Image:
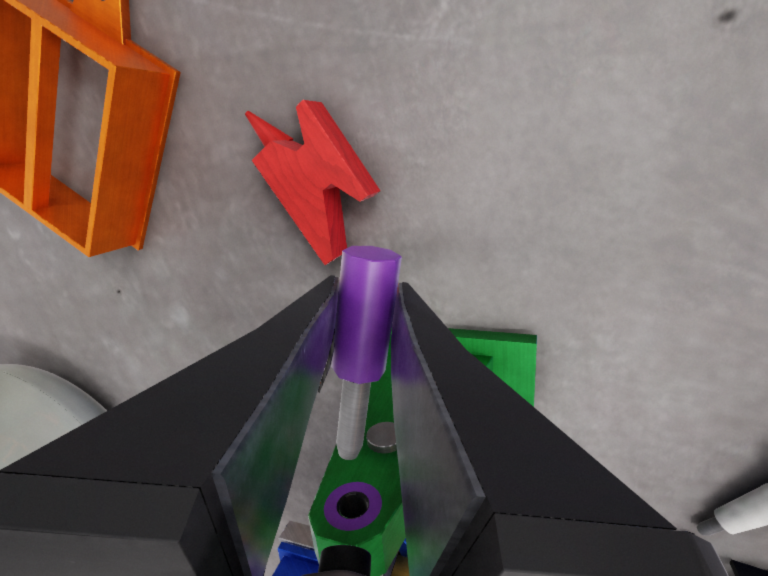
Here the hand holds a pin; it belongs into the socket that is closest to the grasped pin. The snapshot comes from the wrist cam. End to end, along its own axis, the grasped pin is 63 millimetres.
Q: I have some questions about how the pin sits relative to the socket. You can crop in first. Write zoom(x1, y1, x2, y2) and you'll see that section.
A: zoom(260, 370, 440, 550)
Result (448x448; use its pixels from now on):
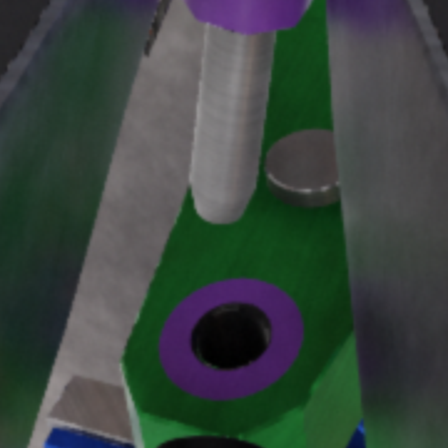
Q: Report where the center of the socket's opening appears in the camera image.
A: [231, 335]
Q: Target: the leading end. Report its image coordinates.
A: [219, 208]
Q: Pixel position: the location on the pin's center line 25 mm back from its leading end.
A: [241, 30]
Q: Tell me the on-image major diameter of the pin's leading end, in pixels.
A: 54 px
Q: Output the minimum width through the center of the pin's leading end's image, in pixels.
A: 39 px
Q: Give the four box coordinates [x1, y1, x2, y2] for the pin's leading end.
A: [192, 189, 246, 228]
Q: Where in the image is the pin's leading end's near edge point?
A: [222, 228]
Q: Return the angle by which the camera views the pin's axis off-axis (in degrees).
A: 48.7°
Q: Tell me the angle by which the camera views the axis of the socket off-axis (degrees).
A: 44.4°
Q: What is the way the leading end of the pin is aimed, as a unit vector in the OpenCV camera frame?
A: [-0.13, 0.94, 0.32]
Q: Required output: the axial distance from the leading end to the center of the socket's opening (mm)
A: 17 mm
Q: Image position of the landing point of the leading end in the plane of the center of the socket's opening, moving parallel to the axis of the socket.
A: [236, 317]
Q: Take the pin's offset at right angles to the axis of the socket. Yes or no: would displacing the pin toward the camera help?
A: Yes
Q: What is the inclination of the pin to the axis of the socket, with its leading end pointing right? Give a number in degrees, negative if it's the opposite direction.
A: -12.3
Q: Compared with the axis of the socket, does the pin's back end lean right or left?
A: Right
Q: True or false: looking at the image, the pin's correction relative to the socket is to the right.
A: False
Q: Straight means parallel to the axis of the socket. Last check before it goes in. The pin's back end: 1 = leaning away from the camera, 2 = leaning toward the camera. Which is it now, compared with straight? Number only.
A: 2
